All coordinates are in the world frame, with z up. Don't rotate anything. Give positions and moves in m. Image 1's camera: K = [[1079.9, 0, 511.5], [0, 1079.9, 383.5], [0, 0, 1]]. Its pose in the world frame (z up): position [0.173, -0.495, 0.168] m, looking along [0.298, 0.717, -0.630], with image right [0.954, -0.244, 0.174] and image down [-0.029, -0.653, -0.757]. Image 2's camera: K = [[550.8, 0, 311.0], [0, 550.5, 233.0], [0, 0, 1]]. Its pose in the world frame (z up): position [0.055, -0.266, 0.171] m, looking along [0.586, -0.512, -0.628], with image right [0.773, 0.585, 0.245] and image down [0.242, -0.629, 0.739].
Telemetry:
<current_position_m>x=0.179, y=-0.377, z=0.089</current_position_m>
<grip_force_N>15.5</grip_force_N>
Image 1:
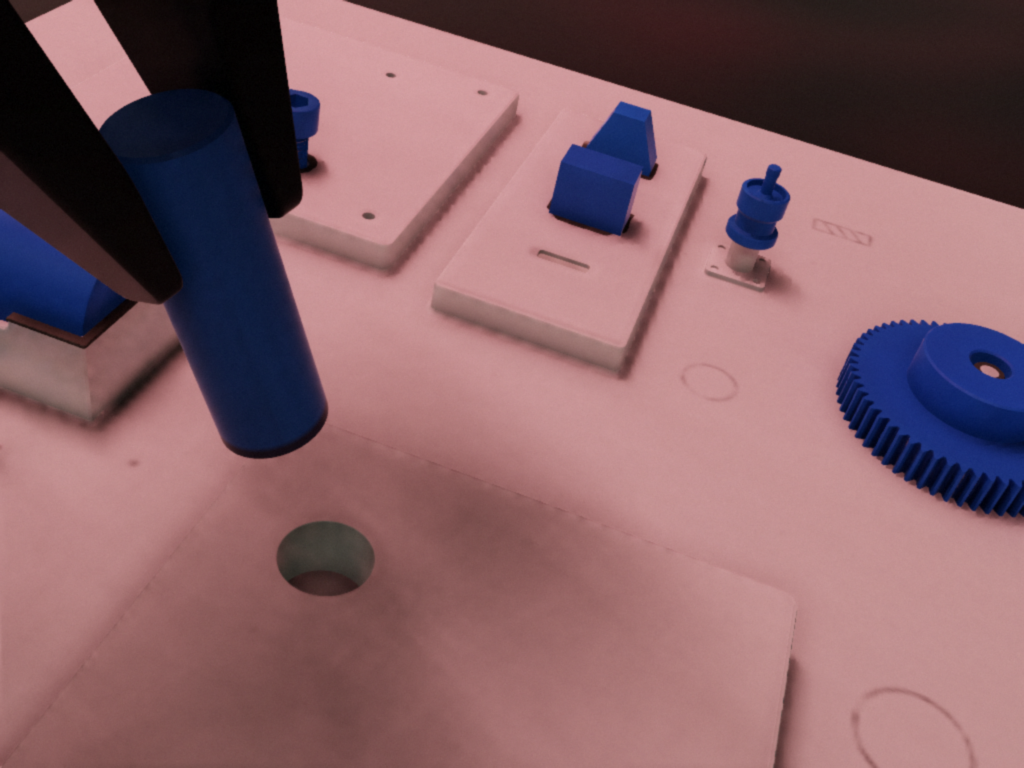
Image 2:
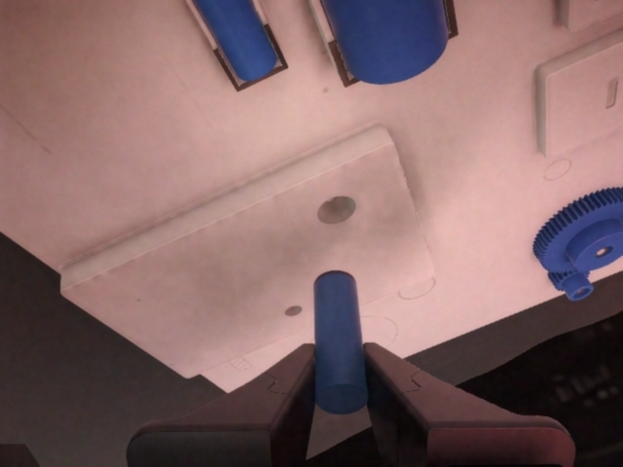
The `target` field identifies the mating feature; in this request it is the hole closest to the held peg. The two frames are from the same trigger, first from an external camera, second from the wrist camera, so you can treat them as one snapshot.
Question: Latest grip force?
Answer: 15.5 N
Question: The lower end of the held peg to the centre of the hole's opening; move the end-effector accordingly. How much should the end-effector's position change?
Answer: x=0.011, y=0.005, z=-0.038
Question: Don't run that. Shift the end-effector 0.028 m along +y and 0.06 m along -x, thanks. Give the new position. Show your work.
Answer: Now at x=0.179, y=-0.377, z=0.089
Move by x=-0.060, y=0.028, z=0.000
x: 0.179 - 0.060 = 0.119
y: -0.377 + 0.028 = -0.349
z: 0.089 + 0.000 = 0.089
Answer: x=0.119, y=-0.349, z=0.089
